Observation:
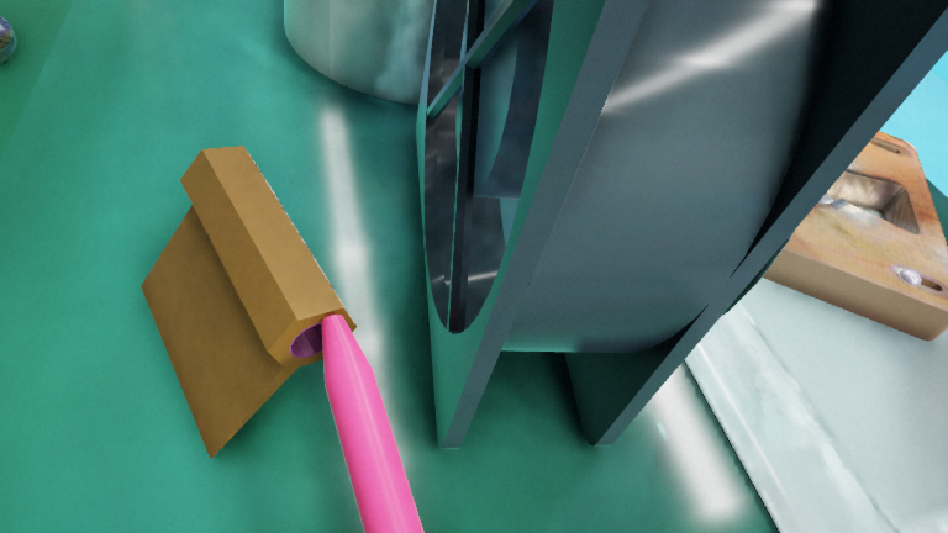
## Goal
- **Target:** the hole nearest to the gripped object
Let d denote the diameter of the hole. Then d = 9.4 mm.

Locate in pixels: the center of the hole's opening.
[315, 339]

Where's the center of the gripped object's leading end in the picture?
[332, 320]

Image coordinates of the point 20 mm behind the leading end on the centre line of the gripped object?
[362, 423]

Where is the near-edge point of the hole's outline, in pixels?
[308, 328]

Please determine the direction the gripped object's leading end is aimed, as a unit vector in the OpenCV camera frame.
[-0.36, -0.81, 0.47]

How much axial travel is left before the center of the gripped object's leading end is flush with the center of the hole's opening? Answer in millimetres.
1.0 mm

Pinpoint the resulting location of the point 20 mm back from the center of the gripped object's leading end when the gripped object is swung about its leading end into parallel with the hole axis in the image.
[385, 409]

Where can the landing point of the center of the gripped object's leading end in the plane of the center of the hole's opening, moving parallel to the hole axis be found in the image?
[329, 316]

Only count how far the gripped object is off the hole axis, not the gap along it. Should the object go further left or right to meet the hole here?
left

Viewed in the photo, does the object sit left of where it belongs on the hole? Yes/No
No

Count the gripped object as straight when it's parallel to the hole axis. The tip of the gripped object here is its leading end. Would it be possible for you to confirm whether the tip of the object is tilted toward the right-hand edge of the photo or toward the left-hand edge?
It is tilted toward the right-hand edge.

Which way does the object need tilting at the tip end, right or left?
Left

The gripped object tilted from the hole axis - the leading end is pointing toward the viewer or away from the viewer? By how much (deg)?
3 deg toward

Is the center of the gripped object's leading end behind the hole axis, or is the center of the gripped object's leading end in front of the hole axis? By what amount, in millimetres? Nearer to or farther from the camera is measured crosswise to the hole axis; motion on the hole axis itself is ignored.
4.7 mm in front

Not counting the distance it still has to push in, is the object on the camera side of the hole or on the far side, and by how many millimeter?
On the camera side, 4.7 mm.
